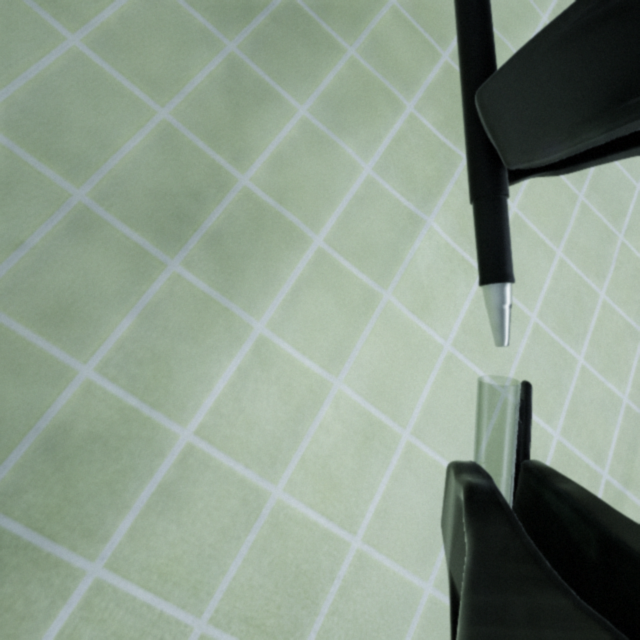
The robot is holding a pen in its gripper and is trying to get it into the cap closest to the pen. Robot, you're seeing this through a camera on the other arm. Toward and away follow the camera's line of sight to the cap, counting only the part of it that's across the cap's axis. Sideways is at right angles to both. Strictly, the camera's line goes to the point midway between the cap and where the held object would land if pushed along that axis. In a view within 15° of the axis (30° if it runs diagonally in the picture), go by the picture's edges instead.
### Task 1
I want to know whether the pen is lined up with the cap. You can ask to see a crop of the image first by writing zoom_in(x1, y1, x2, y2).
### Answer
zoom_in(400, 250, 610, 460)
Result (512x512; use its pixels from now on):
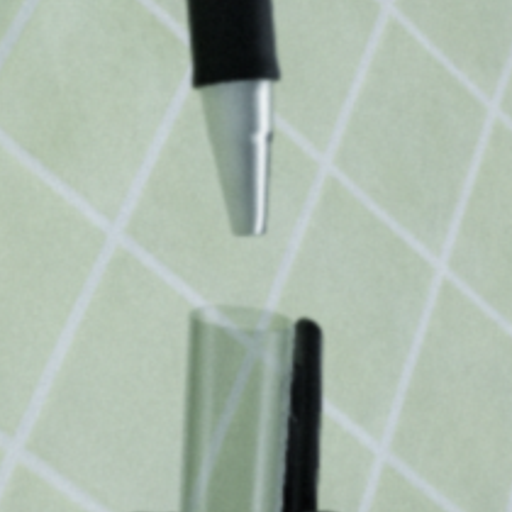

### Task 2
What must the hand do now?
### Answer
Swing the pen's tail end 8 deg right and 8 deg toward the camera, pivoting on its leading end. Shift the pen 3.2 mm toward the camera. Then slide it straight in.
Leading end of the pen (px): (249, 235)
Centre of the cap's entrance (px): (240, 317)
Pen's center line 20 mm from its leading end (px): (232, 39)
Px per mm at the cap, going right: 10.9
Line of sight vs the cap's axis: 76 deg
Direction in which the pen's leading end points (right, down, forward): [0.06, 1.00, -0.05]
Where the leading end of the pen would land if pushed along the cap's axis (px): (244, 310)
